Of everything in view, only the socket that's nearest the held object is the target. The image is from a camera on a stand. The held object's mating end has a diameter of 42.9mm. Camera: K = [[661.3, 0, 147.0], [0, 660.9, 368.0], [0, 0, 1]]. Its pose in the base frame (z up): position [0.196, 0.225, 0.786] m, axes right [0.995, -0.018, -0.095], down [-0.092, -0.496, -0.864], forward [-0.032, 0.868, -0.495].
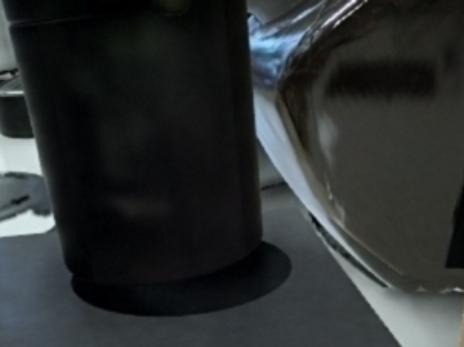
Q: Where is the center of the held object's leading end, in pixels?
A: (162, 244)
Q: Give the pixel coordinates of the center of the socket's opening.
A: (179, 268)
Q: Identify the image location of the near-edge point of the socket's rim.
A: (185, 315)
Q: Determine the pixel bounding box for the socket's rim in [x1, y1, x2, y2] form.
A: [71, 232, 291, 316]
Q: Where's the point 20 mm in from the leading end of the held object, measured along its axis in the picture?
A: (148, 150)
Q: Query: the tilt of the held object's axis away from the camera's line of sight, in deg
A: 69.6
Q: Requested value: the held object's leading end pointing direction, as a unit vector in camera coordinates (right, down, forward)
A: [0.16, 0.85, 0.51]
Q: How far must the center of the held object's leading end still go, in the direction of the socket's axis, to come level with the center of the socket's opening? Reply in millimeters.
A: 3.9 mm
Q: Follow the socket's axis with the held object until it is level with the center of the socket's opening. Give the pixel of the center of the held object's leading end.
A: (164, 261)
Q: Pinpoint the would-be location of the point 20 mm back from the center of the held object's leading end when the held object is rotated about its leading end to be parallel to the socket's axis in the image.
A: (154, 149)
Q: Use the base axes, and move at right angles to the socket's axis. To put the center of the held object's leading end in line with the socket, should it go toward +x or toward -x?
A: +x
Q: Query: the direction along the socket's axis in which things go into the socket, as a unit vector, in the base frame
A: [0.00, 0.00, -1.00]
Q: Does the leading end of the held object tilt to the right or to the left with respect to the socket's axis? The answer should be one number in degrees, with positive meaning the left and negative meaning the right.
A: -3.6
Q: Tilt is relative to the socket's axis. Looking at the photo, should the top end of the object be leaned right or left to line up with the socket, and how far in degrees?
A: Right, 3.6°
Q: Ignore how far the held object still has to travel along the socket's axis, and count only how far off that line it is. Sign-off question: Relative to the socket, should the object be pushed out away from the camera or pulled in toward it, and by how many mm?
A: In toward the camera, 5.2 mm
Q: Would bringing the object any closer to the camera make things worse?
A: No
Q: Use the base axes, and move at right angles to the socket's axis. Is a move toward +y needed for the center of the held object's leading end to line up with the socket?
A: No
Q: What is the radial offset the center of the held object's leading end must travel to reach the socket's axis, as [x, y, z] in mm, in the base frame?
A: [3.1, -5.2, 0.0]
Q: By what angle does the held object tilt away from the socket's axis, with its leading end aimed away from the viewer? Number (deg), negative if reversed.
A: 1.2
